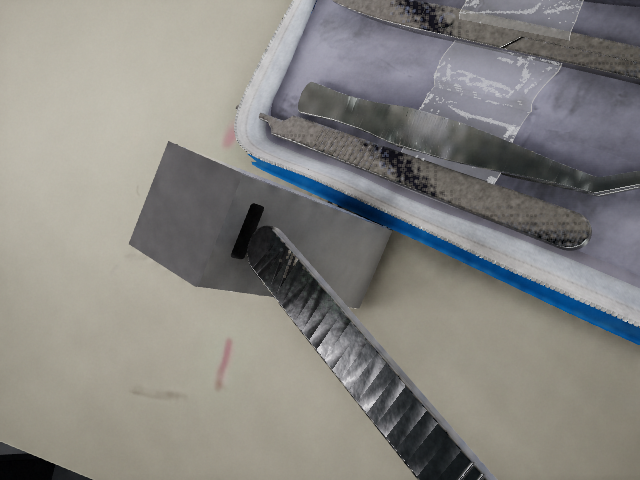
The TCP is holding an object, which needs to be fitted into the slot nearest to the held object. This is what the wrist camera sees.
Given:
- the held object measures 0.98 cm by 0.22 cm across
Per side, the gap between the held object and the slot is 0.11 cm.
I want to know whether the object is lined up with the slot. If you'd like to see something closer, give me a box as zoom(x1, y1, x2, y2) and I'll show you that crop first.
zoom(170, 120, 430, 380)
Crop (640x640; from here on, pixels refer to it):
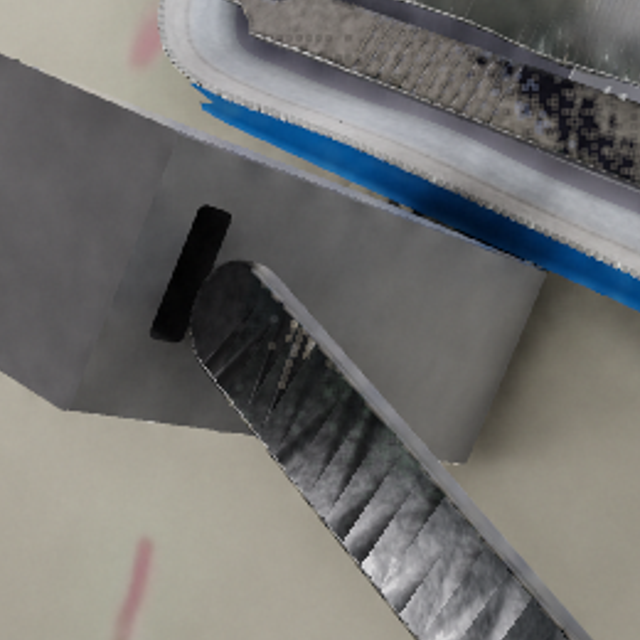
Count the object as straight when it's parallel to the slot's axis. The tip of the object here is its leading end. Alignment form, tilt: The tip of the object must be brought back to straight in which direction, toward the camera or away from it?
The tip must be brought back 5.0° toward the camera.
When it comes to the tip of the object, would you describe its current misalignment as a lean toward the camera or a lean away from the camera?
Away
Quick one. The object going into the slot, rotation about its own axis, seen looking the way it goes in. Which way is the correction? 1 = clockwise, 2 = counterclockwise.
1
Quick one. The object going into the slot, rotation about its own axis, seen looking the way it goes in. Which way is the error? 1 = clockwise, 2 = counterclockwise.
2
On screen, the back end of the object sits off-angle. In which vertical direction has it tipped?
Down
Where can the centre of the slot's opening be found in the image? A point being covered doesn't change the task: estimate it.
[191, 275]
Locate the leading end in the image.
[208, 285]
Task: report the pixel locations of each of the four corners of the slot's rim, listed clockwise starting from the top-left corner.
[201, 202], [234, 213], [181, 344], [146, 337]
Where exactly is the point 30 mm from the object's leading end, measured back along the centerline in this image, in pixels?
[407, 524]
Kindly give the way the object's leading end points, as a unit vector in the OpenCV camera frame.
[-0.53, -0.56, 0.63]
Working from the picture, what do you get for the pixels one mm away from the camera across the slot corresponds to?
8.0
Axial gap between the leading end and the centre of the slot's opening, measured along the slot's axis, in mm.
2.2 mm
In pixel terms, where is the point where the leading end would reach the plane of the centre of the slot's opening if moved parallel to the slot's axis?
[190, 276]
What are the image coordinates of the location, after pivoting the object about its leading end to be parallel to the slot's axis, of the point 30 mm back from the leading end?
[492, 432]
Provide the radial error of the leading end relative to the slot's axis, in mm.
0.1 mm
